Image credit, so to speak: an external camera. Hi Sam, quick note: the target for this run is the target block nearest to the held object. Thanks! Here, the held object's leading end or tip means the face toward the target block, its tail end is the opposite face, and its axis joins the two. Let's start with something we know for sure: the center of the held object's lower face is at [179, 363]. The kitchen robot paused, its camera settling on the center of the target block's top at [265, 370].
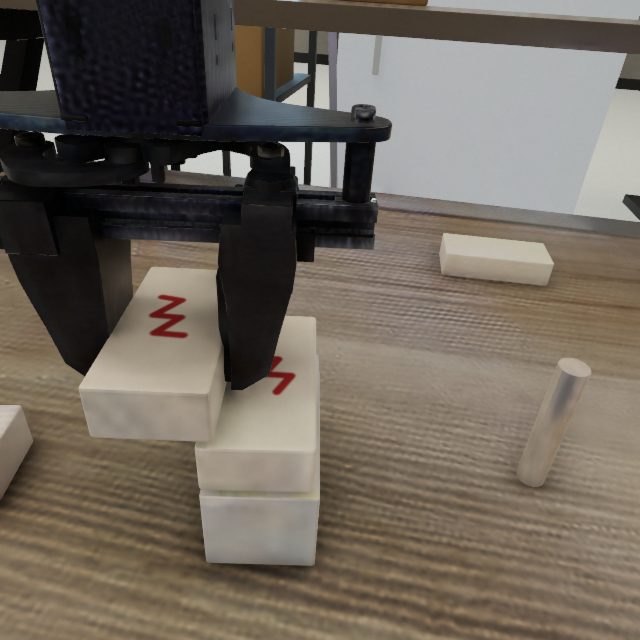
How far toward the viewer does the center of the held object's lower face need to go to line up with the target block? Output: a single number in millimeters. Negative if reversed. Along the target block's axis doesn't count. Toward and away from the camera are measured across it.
5
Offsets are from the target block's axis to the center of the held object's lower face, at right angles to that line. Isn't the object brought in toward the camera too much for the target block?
No
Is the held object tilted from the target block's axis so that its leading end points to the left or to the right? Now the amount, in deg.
0 degrees
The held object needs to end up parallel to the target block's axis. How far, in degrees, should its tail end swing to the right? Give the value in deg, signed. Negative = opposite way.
0
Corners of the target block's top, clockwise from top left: [229, 311], [317, 315], [317, 452], [192, 448]
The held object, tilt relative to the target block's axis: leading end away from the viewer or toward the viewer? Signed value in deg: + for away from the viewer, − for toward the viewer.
0
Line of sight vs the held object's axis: 53 degrees
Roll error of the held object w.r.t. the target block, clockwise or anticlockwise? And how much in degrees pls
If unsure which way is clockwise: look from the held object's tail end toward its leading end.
0 degrees
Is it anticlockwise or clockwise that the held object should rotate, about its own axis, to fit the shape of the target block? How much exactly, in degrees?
0 degrees
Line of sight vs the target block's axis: 52 degrees
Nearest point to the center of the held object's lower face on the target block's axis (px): [265, 368]
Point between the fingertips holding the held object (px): [178, 356]
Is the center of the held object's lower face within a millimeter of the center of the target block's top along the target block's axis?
Yes
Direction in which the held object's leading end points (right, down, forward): [-0.06, 0.84, 0.53]
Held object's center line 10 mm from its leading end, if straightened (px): [176, 334]
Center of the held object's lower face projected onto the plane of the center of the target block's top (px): [179, 365]
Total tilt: 1 degree
